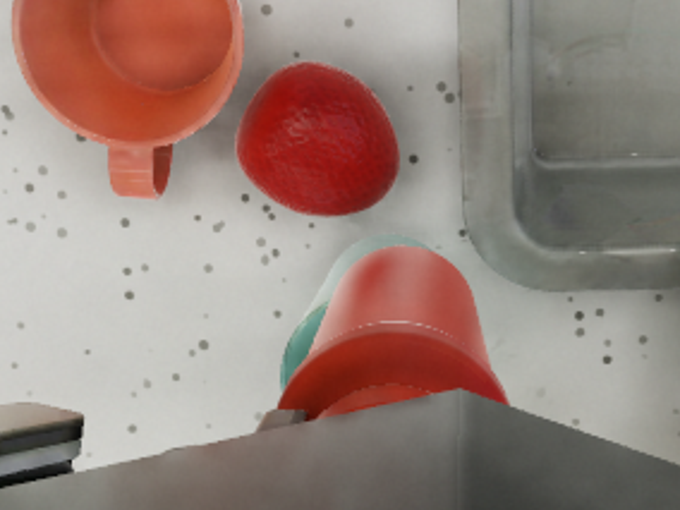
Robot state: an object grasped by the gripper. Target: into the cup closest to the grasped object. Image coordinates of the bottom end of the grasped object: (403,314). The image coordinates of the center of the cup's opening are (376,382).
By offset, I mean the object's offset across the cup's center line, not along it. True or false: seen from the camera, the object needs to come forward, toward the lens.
False
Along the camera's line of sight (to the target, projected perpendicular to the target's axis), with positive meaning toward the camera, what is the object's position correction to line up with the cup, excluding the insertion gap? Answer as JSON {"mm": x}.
{"mm": -30.4}
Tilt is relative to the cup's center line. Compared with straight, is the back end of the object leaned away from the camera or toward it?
Toward the camera
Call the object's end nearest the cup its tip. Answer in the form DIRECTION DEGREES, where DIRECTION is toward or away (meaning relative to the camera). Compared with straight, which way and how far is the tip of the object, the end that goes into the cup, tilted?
away 4
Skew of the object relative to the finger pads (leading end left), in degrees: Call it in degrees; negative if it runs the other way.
0
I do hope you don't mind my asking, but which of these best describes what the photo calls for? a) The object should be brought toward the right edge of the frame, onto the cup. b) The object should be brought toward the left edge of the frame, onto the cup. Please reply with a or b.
b
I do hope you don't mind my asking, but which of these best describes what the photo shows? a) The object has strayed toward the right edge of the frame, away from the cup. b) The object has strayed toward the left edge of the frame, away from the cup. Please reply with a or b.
a
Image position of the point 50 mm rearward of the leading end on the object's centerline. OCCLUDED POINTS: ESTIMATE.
(397,396)
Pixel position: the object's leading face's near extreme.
(412,244)
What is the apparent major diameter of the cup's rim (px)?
184 px
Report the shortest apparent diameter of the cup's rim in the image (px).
168 px
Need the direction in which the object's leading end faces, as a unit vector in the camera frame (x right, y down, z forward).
[-0.01, -0.20, 0.98]
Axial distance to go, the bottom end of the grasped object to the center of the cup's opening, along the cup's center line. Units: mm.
31.2 mm
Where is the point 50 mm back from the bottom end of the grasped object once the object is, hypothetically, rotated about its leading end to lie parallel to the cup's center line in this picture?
(393,416)
